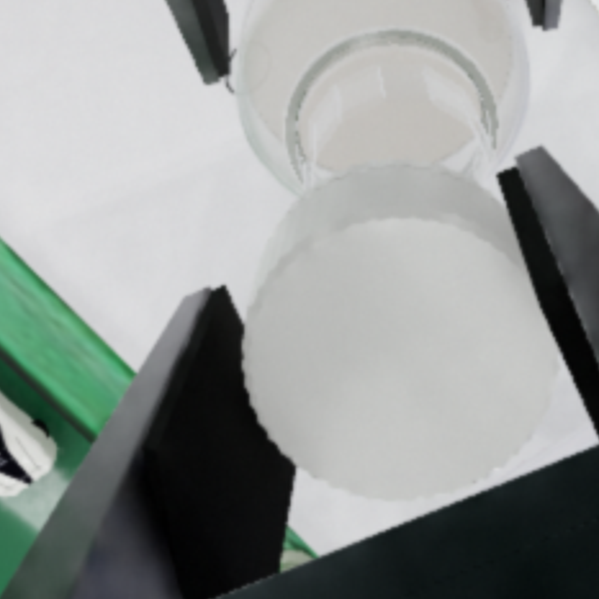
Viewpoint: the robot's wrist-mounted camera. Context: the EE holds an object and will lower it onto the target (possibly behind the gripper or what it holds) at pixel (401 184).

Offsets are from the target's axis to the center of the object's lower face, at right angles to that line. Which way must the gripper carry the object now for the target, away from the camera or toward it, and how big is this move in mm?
Away from the camera, 1.6 mm.
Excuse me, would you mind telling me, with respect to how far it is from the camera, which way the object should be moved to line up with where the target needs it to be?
Farther from the camera
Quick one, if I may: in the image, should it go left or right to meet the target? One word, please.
right
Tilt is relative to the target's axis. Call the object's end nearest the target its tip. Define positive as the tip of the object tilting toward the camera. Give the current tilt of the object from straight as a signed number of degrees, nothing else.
-7
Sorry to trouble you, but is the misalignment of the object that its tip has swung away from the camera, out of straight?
Yes
